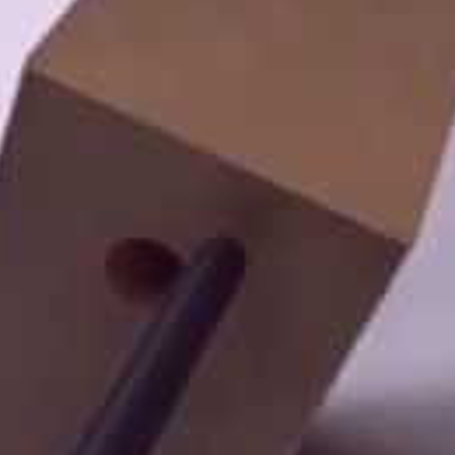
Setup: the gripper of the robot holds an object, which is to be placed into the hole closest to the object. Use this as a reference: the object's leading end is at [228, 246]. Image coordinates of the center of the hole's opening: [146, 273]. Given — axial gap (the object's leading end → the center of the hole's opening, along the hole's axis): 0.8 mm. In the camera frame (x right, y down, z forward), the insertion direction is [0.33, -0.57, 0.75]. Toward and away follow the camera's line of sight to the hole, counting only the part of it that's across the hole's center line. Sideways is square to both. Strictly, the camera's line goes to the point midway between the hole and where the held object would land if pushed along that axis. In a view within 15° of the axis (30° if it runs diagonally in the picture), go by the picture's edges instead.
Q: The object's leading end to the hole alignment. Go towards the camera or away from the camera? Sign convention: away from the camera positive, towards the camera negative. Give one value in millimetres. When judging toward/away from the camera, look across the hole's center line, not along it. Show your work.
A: Leading end at [228, 246], hole at [146, 273]
Gap along the axis ≈ 0.8 mm
Pushed straight in, it lands at [231, 240]
Its miss has a component of 68.6 px towards the camera
Scale that way ≈ 9.46 px/mm
Offset = 68.6 / 9.46 = 7.3 mm
Answer: 7.3
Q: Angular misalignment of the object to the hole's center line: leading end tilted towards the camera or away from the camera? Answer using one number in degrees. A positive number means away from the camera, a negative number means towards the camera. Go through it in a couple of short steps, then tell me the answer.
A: If it were straight, the object would be seen about 39° from end-on
It's seen about 43° from end-on
Its back end leans 43 - 39 = 4° away from the camera, so its leading end points towards the camera
Answer: -4
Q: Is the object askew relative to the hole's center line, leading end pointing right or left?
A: right
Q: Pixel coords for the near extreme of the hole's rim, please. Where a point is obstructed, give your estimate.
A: [161, 242]
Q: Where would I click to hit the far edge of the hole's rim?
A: [131, 302]
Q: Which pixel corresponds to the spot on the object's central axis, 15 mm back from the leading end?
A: [159, 372]
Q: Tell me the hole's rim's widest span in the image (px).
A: 89 px
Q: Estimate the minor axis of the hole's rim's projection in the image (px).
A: 66 px
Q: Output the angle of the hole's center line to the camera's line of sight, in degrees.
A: 41°
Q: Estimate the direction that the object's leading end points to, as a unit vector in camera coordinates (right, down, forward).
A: [0.38, -0.61, 0.70]
